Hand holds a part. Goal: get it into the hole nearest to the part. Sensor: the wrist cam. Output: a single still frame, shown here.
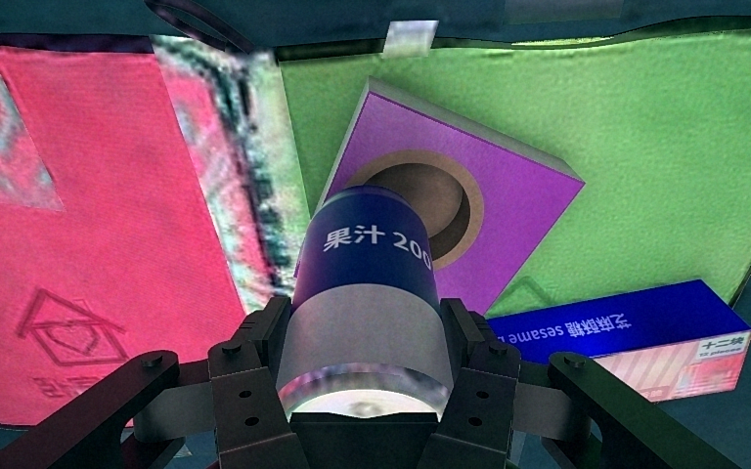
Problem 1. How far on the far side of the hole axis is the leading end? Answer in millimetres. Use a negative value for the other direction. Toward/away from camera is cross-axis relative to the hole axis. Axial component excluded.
+0.5
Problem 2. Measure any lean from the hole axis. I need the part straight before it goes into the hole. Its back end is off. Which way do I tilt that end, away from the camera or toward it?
Toward the camera.
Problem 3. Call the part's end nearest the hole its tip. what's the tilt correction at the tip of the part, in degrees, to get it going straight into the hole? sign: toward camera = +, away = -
-5°
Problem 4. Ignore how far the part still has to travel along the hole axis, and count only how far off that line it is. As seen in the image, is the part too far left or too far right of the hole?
Too far left
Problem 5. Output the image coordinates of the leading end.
[366, 228]
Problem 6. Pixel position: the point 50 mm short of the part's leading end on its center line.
[366, 306]
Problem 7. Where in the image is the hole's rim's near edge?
[408, 163]
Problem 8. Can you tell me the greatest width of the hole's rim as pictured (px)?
121 px
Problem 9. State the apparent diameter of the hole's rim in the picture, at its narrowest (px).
102 px
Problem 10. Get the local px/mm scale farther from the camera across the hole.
1.7
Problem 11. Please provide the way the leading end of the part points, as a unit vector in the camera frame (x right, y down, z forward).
[-0.01, -0.61, 0.79]
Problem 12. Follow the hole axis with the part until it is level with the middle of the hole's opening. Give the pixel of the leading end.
[366, 222]
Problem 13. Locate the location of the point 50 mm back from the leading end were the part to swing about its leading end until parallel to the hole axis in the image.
[366, 299]
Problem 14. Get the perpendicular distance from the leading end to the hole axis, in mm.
21.3 mm
